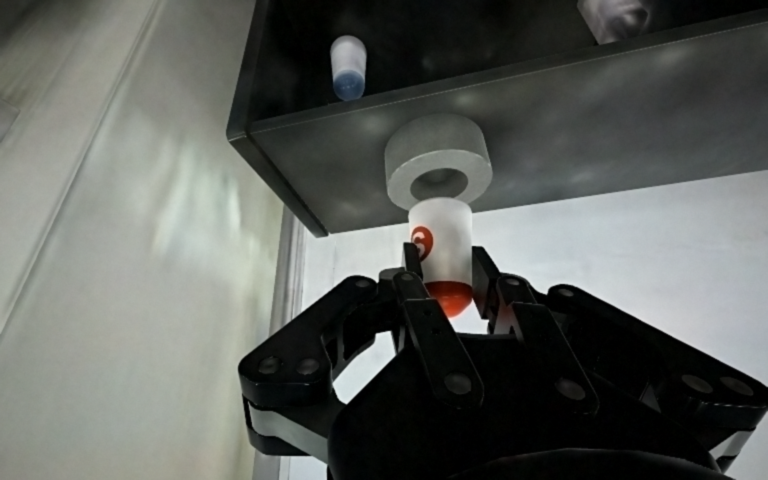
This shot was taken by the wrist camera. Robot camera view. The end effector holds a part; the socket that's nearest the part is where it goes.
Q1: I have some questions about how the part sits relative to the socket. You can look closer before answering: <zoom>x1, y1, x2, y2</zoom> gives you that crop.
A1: <zoom>310, 110, 550, 350</zoom>
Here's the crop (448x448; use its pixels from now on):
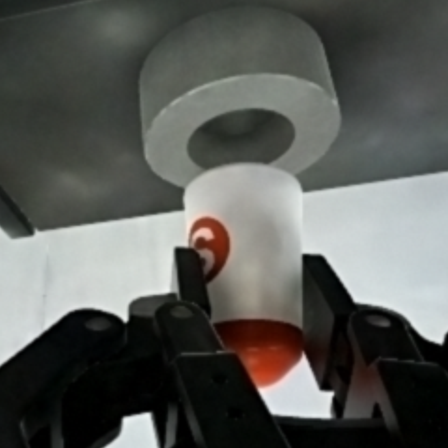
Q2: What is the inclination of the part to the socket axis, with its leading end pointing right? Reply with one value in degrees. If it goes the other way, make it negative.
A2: 5.1
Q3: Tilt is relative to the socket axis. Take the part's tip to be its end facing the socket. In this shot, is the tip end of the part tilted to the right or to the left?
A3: It's tilted to the right.
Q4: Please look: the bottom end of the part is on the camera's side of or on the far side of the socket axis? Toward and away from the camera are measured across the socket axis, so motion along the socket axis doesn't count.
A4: Camera's side
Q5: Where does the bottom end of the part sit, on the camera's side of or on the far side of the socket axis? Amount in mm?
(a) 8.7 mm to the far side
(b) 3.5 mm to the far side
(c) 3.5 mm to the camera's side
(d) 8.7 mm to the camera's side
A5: d
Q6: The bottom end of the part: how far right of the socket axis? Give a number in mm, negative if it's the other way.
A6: -2.1
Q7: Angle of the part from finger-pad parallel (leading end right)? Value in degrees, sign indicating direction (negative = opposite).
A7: -0.1
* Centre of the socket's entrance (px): (240,143)
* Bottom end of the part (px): (241,191)
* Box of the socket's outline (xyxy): [186, 108, 295, 172]
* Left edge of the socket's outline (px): (187,153)
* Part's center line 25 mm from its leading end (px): (245,265)
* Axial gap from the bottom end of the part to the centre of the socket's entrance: 23.7 mm
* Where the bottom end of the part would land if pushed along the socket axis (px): (231,129)
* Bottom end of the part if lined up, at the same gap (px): (250,203)
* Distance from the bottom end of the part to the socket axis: 8.9 mm
